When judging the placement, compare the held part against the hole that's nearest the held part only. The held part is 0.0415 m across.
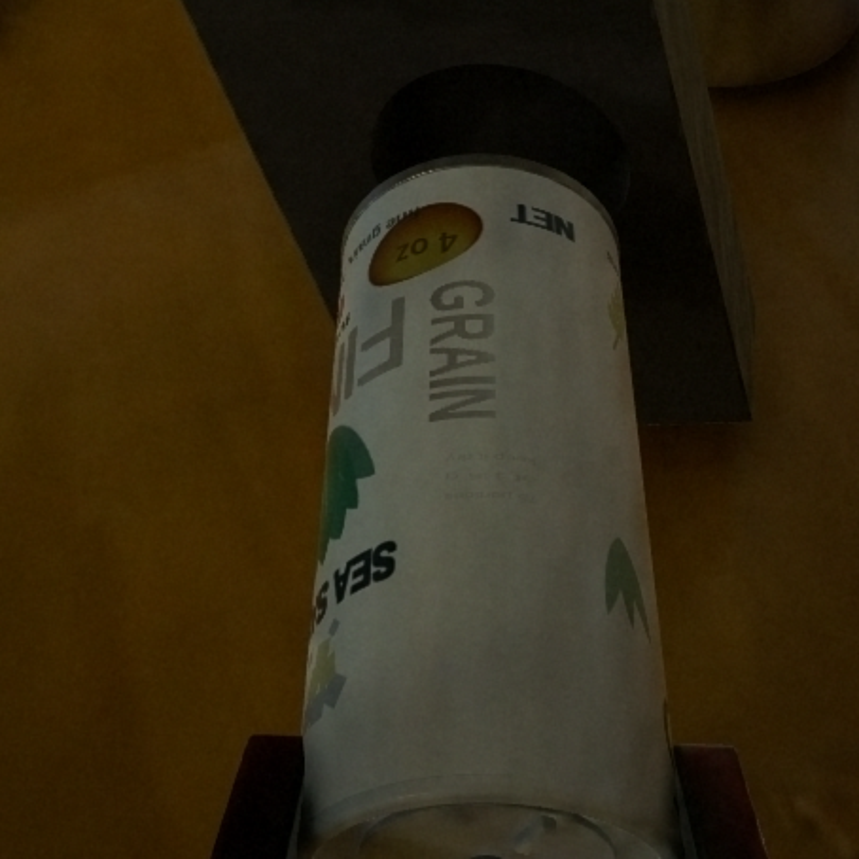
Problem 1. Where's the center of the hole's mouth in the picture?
(498, 167)
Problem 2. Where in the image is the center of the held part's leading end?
(479, 255)
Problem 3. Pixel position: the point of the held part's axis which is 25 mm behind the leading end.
(481, 386)
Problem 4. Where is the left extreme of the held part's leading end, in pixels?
(342, 240)
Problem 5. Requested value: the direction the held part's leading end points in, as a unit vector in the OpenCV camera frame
[0.03, -0.65, 0.76]
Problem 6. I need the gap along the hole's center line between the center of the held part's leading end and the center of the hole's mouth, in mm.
21.6 mm
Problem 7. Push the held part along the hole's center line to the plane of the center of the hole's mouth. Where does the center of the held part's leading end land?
(501, 159)
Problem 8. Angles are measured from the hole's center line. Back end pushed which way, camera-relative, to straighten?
Away from the camera.
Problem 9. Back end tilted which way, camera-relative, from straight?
Toward the camera.
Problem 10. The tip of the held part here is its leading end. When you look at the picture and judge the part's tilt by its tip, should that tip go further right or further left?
The tip should go further right.
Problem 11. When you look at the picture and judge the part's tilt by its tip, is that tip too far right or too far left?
The tip is too far left.
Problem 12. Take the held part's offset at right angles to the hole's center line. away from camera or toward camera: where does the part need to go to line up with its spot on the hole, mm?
away from camera, 1.8 mm
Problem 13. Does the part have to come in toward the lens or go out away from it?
out
